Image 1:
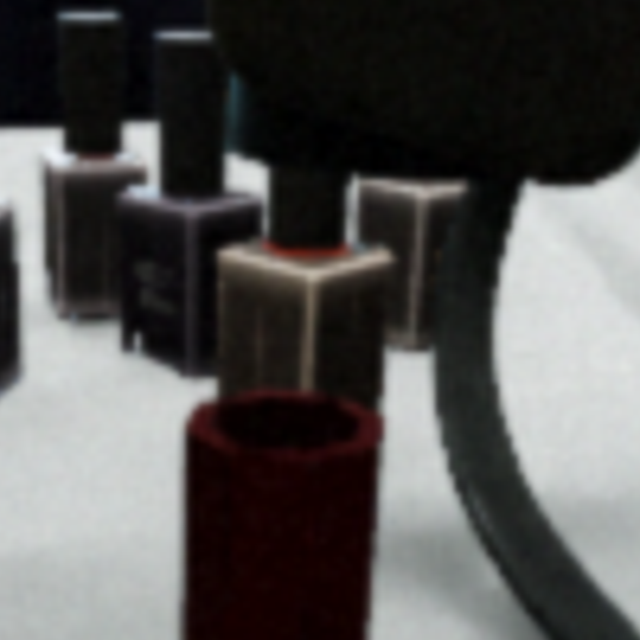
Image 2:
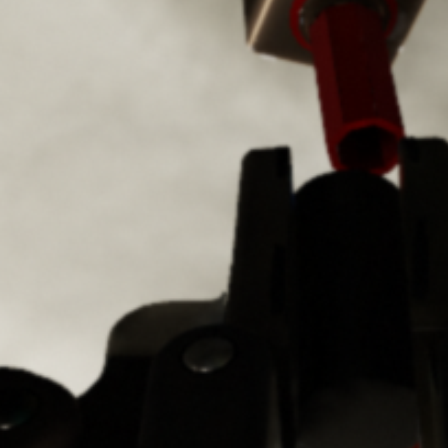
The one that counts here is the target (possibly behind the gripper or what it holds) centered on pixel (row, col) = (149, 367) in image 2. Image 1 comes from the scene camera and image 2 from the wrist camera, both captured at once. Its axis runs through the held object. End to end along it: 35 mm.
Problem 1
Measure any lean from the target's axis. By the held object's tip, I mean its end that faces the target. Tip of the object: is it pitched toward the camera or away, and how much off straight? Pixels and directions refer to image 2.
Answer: Away, 2°
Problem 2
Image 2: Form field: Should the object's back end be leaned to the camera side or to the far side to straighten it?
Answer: The back end should be leaned 2° to the far side.
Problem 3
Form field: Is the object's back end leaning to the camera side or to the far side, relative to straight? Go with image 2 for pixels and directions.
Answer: The back end leans 2° to the camera side.
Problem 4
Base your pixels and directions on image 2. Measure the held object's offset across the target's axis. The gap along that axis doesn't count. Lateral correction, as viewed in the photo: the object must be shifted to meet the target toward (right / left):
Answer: Right
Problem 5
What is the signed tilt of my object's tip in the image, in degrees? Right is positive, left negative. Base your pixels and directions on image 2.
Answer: 3°
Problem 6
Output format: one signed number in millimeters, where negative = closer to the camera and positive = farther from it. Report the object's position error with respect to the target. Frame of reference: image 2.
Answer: -3.5
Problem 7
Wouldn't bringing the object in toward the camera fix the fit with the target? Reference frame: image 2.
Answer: No
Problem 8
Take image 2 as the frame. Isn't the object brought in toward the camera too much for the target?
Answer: Yes
